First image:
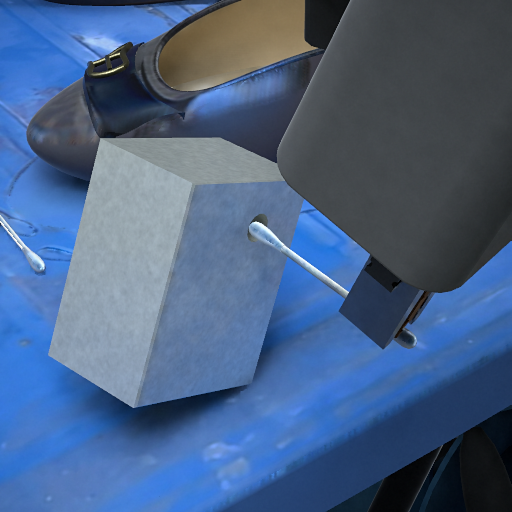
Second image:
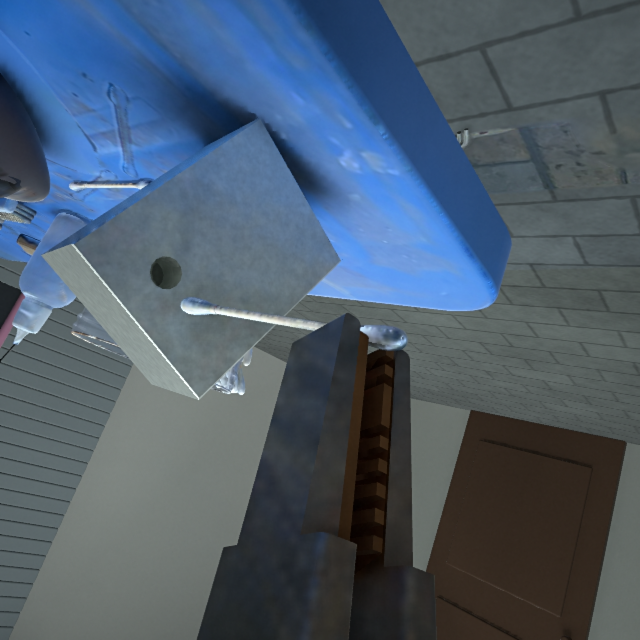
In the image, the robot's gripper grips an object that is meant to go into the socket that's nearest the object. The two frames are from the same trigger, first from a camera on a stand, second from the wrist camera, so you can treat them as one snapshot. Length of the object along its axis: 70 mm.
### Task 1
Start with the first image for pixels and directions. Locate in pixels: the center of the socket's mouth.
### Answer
x=257, y=227
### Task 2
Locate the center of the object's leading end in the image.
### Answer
x=251, y=225
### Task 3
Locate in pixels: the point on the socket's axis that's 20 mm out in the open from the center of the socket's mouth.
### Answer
x=309, y=253
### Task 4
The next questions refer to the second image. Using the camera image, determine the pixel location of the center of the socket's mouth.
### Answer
x=166, y=272
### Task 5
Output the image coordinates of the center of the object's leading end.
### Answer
x=184, y=304
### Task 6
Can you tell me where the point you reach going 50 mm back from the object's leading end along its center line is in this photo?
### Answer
x=321, y=327
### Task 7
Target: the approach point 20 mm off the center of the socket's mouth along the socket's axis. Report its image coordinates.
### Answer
x=198, y=268
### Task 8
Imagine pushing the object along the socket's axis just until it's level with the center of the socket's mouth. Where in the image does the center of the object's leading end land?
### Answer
x=178, y=304
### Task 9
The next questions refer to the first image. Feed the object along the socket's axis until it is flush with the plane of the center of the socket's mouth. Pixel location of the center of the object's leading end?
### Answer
x=241, y=220
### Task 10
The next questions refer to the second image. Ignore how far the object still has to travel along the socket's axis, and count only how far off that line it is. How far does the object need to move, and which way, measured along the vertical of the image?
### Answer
8.8 mm toward the top
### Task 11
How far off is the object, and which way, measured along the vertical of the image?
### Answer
8.8 mm toward the bottom
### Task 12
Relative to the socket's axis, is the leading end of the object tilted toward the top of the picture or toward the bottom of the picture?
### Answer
up
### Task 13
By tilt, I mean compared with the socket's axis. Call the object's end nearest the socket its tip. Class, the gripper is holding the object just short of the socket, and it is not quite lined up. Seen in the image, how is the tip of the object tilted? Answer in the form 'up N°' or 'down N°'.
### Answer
up 6°
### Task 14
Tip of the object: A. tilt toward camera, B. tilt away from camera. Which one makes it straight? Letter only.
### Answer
B
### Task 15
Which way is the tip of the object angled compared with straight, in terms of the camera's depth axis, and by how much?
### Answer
Toward the camera, 9°
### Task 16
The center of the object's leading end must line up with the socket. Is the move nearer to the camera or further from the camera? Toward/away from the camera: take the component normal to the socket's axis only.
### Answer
nearer
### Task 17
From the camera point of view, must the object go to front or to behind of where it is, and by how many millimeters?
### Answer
To front, 2.7 mm
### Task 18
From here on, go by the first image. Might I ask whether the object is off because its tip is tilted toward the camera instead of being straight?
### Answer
No
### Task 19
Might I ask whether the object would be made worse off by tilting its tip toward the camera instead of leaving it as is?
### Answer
No
